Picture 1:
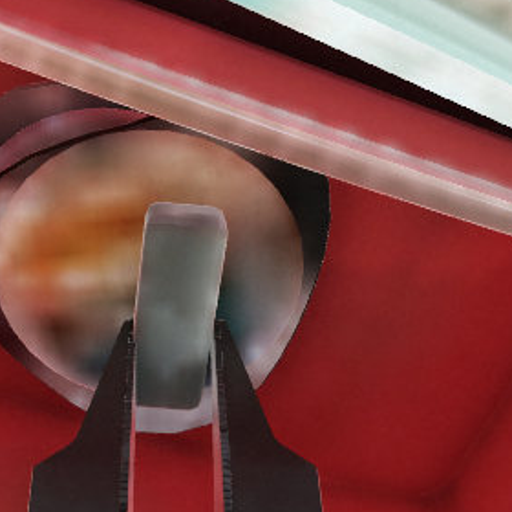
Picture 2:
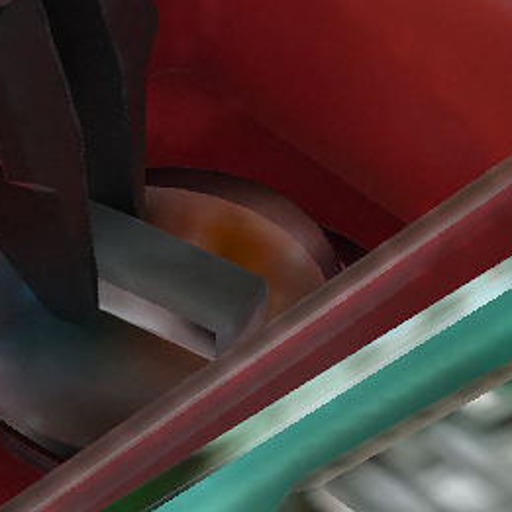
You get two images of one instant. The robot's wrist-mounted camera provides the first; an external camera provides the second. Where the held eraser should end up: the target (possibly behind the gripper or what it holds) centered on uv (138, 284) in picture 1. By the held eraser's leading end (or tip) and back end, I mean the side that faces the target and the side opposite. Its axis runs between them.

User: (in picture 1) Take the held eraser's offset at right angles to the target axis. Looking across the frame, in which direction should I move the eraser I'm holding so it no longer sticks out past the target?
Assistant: To the left.
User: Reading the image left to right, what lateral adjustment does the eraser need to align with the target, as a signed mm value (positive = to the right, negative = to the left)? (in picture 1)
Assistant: -6 mm
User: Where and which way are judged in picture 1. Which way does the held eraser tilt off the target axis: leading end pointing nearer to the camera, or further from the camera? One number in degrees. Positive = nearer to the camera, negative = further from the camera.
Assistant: -1
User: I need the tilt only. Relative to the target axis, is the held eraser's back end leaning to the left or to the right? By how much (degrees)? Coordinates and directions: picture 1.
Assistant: 0°
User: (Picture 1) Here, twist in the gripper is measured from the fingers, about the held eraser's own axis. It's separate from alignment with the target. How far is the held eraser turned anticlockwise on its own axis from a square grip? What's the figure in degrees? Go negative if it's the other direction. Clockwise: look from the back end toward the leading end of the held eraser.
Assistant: -6
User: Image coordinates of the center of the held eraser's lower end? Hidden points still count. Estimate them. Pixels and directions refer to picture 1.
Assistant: (173, 297)
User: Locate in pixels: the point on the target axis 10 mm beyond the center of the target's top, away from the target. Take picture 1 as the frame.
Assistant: (137, 315)
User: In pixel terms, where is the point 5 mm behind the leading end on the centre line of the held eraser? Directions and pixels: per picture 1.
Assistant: (174, 312)
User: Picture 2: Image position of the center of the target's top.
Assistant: (153, 294)
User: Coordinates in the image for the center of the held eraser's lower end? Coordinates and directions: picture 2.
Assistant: (140, 296)
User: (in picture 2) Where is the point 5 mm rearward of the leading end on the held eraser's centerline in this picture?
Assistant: (141, 272)
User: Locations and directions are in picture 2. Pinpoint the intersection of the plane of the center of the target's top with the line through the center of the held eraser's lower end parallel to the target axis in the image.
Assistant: (138, 321)
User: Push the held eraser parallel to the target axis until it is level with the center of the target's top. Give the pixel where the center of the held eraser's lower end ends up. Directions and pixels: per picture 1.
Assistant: (173, 282)
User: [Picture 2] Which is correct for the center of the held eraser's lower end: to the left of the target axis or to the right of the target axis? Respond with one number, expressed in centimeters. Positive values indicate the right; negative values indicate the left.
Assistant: -0.2
